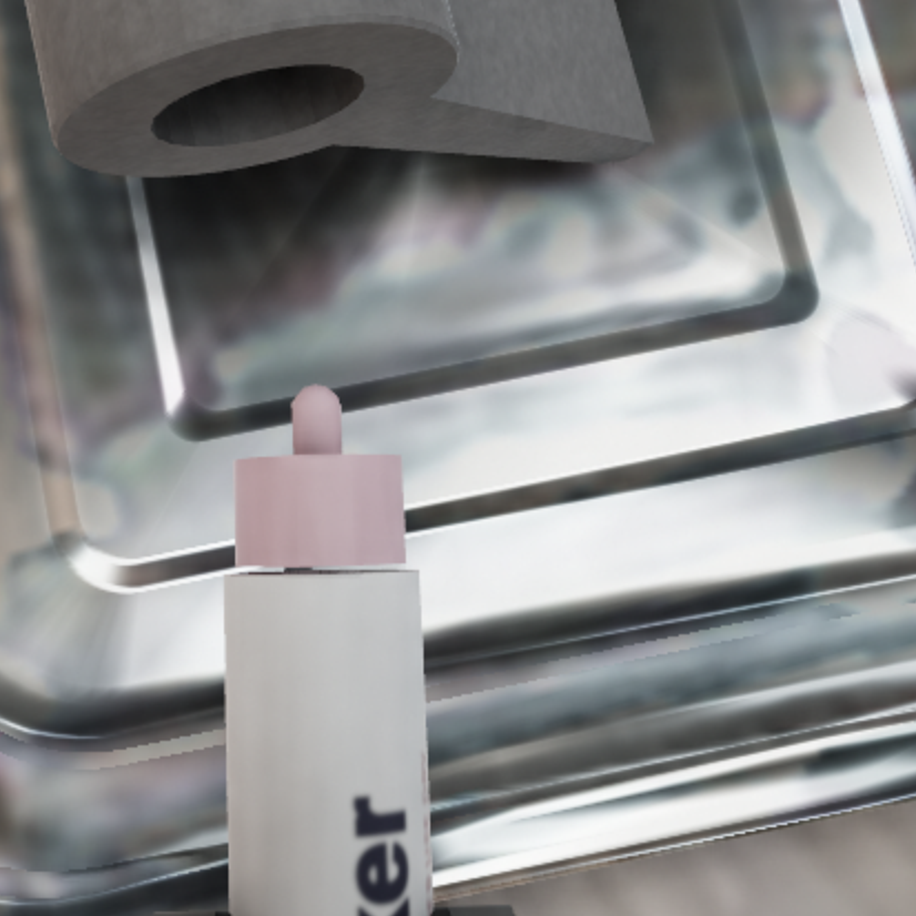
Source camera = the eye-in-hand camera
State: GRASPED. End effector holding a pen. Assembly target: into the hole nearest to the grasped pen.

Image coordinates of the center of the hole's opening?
(258, 108)
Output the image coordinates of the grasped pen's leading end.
(315, 385)
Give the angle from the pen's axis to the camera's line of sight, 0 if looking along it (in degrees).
84.4 degrees
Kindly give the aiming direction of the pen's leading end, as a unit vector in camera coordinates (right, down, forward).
[-0.02, -0.98, 0.18]
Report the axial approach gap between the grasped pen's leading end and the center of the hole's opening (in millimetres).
26.3 mm
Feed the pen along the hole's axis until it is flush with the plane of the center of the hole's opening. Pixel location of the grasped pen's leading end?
(250, 97)
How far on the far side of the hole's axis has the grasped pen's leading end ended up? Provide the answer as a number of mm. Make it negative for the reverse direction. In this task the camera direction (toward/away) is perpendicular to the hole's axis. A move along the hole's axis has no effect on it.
-3.4
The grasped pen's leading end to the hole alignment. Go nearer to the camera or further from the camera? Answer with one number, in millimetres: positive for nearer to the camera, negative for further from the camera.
-3.4
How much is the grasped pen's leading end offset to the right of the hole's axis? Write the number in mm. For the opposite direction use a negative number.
-0.5
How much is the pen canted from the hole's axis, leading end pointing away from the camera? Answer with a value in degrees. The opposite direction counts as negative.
-1.6
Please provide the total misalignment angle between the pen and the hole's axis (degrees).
11.0 degrees
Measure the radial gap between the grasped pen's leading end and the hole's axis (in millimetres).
3.4 mm
